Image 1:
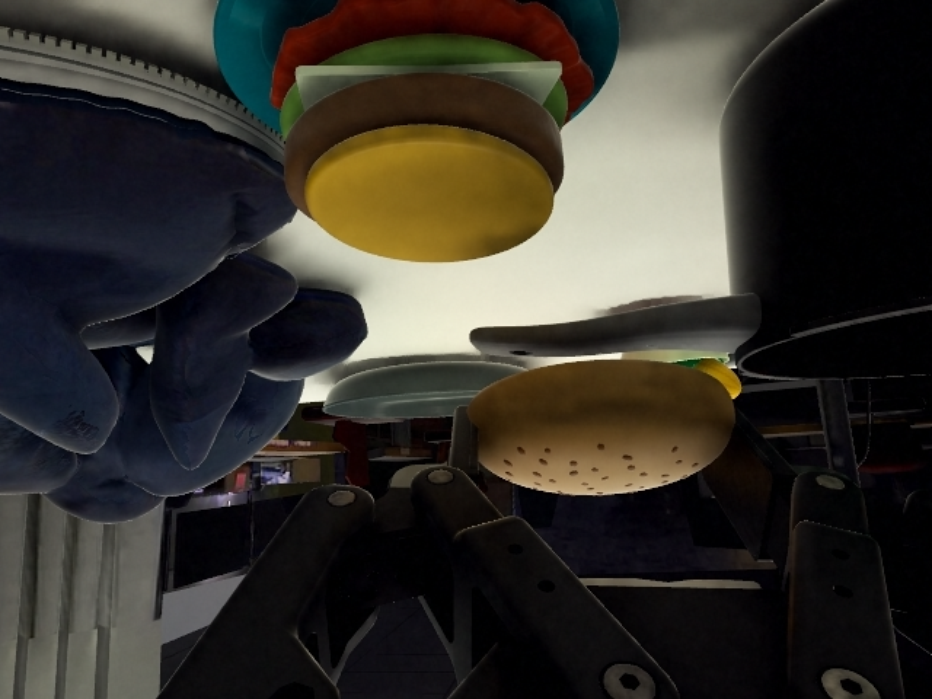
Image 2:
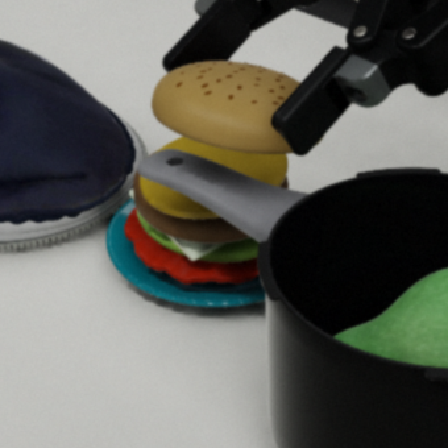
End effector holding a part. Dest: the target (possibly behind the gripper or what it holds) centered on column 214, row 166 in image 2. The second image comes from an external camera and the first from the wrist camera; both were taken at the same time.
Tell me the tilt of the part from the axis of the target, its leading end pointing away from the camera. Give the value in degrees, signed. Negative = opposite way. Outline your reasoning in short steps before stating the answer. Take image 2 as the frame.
Leading end at (236, 122)
20 mm back along its center line: (245, 73)
If it were straight, that would be at (237, 77)
The difference has a component of 5.1 px further from the camera
At about 1.27 px/mm, that's 5.1 / 1.27 = 4.0 mm
Its rear end leans asin(4.0 / 20) = 12° that way, so its leading end points nearer to the camera
Answer: -12
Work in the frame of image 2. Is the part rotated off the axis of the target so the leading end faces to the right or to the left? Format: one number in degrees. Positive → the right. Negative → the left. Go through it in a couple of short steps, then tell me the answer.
Leading end at (236, 122)
20 mm back along its center line: (245, 73)
If it were straight, that would be at (237, 77)
The difference has a component of 8.1 px to the right
At about 2.65 px/mm, that's 8.1 / 2.65 = 3.1 mm
Its rear end leans asin(3.1 / 20) = 9° that way, so its leading end points to the left
Answer: -9
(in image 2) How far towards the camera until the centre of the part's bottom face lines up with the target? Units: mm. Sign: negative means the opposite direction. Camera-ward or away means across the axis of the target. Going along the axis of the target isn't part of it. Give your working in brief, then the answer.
Image 2: leading end at (236, 122), target at (214, 166)
Image 1: leading end at (593, 408), target at (433, 217)
Let g be the gap along the axis, d the offset away from image 2's camera, and s the offset to the right in image 2
s ≈ 9.0 mm
In image 2 it looks 16.8 mm out along the axis: 0.84 g + 0.55 d - 0.01 s = 16.8
In image 1 it looks 50.9 mm out along the axis: 0.92 g - 0.23 d - 0.32 s = 50.9
Solving: g = 47.9 mm, d = -42.4 mm
Answer: -42.4
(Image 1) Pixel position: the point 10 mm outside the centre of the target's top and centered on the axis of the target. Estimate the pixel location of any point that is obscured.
(435, 255)
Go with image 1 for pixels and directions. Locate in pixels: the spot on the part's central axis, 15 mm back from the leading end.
(598, 464)
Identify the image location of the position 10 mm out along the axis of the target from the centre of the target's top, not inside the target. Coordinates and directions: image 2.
(214, 146)
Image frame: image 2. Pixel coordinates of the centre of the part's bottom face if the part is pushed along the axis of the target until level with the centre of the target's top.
(234, 223)
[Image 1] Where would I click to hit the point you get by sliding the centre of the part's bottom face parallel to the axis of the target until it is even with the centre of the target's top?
(576, 237)
